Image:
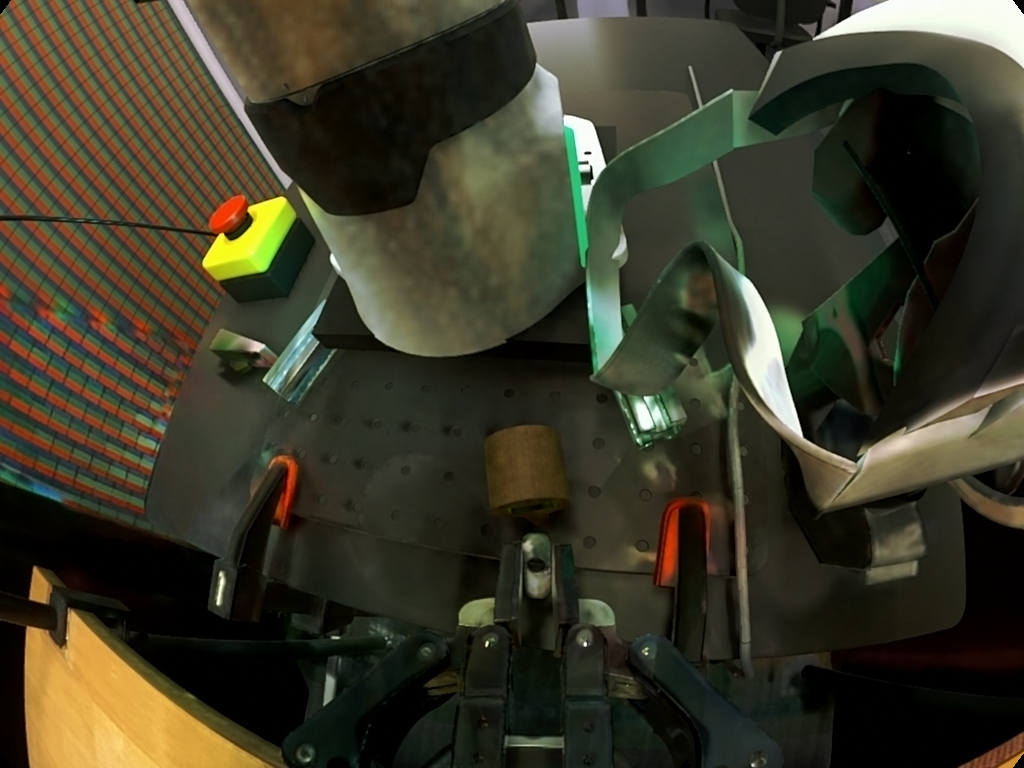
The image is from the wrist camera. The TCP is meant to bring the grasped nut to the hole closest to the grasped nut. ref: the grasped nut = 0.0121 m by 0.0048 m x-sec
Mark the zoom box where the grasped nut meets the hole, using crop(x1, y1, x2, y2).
crop(480, 470, 640, 630)
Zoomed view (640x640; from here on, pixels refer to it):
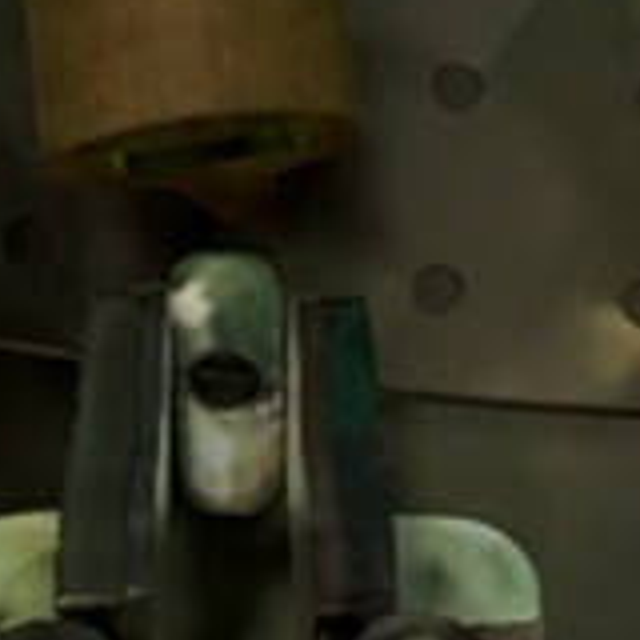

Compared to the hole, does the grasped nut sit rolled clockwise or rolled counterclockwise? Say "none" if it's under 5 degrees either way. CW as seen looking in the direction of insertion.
clockwise

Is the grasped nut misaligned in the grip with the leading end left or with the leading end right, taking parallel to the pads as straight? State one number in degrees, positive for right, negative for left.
-2

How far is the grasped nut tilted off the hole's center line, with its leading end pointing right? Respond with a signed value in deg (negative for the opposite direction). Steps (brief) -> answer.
Leading end at [222, 253]
20 mm back along its center line: [227, 453]
If it were straight, that would be at [247, 451]
The difference has a component of 20.5 px left
At about 10.43 px/mm, that's 20.5 / 10.43 = 2.0 mm
Its back end leans asin(2.0 / 20) = 6° that way, so its leading end points right
Final answer: 6

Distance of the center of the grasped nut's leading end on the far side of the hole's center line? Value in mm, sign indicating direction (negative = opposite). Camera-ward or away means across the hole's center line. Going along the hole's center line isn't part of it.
3.7

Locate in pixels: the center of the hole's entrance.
[204, 153]

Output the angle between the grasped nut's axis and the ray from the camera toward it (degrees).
83 degrees

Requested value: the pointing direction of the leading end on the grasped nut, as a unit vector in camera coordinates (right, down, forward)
[-0.01, -0.89, 0.45]

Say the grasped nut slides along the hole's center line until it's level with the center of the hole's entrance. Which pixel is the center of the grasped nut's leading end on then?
[210, 160]
